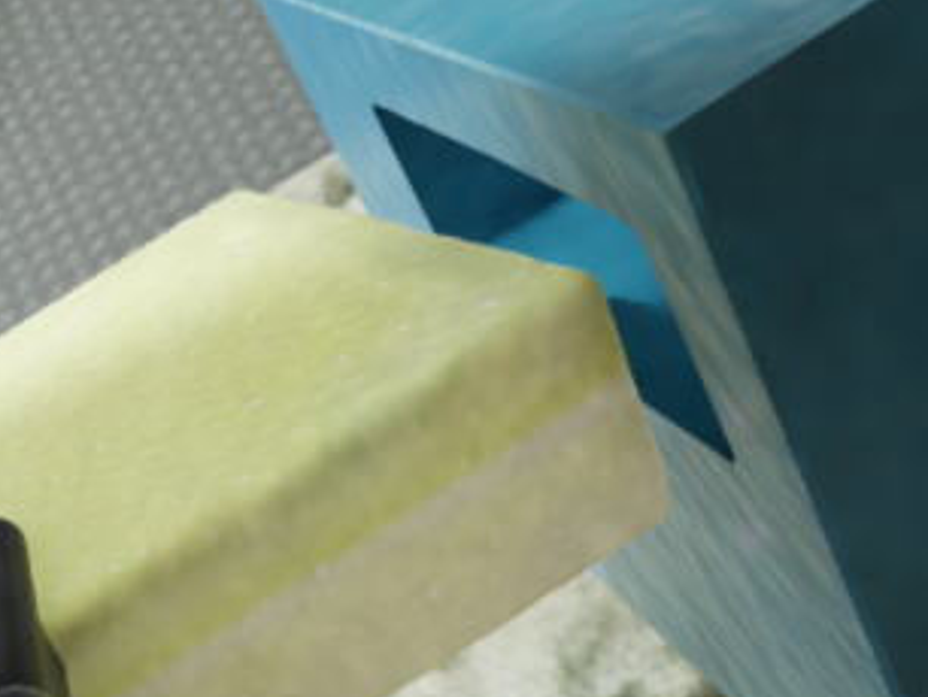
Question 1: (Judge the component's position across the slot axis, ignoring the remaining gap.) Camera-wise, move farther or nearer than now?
Farther
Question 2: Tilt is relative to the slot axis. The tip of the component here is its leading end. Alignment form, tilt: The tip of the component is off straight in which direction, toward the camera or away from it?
The tip is off straight by 11° away from the camera.
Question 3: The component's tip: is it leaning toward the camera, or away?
away
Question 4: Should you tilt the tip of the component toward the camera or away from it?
toward
